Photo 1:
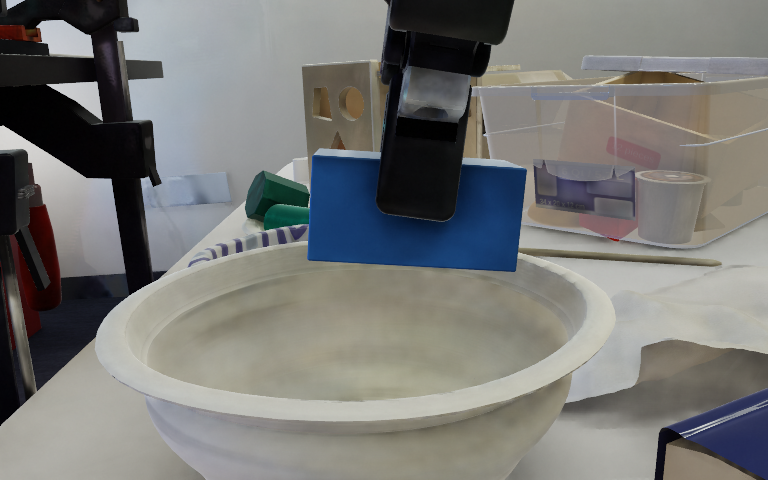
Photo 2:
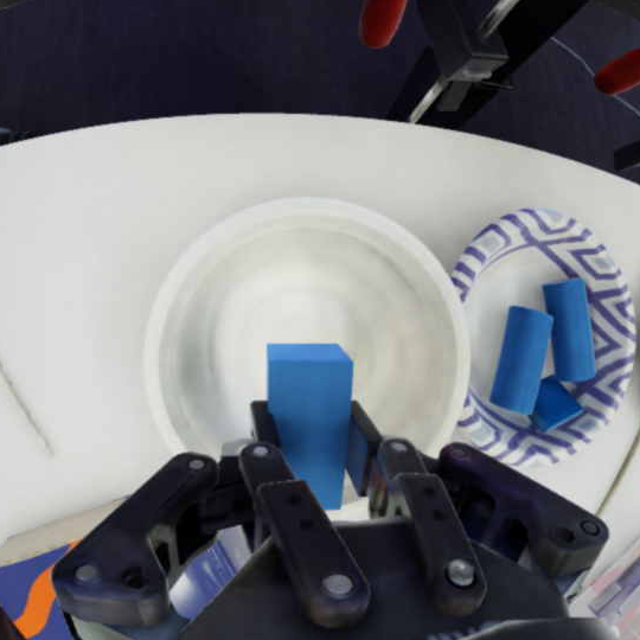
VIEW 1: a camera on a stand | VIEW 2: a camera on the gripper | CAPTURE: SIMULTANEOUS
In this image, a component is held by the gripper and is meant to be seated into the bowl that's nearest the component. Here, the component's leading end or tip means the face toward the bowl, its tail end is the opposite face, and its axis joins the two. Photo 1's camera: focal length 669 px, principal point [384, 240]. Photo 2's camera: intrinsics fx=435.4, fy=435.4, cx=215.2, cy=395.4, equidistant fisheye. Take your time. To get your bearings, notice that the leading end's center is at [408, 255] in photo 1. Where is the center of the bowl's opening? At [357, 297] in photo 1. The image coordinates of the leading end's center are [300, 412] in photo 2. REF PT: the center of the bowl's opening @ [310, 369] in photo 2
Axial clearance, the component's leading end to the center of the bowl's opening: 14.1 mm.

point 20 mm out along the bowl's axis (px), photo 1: [354, 235]
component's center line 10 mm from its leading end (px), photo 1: [411, 223]
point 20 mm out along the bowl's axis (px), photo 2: [314, 377]
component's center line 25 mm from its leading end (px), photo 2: [307, 436]
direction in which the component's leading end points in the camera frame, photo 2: [0.09, -0.32, 0.94]
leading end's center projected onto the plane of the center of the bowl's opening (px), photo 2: [299, 404]
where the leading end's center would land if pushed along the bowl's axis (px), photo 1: [410, 299]
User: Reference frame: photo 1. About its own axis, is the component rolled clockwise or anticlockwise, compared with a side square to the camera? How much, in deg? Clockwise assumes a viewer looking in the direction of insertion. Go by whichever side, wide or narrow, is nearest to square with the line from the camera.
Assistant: anticlockwise, 5°
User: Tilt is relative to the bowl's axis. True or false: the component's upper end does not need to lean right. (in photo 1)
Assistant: true
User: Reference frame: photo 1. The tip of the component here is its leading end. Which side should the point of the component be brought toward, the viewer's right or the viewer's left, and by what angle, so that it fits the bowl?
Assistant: The viewer's right, 6°
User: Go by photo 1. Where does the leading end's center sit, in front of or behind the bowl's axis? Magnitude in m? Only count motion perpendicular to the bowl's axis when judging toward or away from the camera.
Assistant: in front, 0.0045 m
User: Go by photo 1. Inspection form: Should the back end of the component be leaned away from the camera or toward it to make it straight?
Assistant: The back end should be leaned 3° toward the camera.
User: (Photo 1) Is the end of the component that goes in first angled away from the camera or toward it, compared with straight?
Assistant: toward
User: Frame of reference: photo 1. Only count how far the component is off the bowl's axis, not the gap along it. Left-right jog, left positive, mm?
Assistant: 16.4 mm
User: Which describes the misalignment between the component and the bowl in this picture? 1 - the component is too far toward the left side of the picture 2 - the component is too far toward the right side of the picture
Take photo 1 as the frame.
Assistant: 2
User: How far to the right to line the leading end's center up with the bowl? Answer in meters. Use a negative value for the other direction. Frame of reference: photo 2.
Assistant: 0.0046
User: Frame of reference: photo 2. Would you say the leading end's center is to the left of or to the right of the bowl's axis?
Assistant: left
